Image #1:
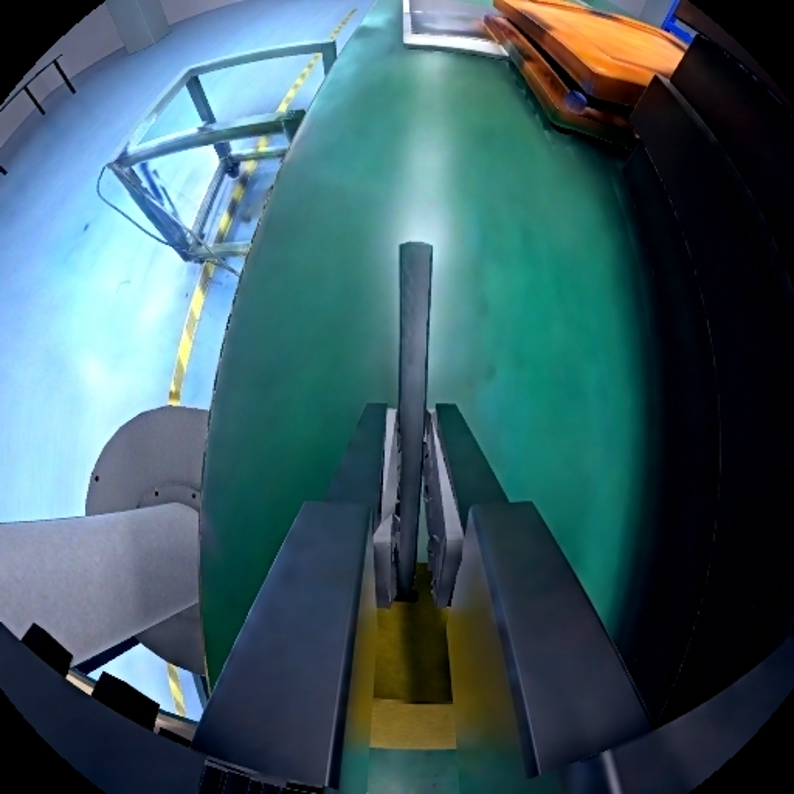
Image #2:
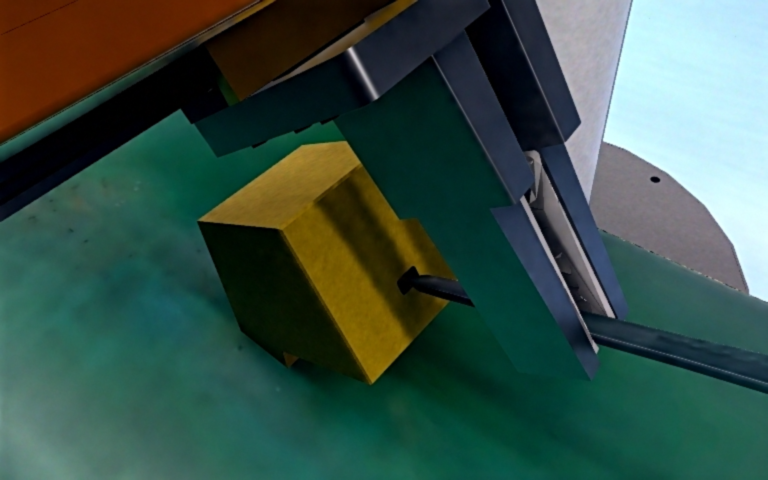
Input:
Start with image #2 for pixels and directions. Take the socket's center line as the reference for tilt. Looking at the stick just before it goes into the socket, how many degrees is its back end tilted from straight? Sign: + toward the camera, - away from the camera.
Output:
-11°
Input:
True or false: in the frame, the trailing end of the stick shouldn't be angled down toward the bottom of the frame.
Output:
True
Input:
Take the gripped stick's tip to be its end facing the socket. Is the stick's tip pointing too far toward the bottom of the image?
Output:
No
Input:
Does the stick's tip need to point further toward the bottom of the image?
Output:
Yes
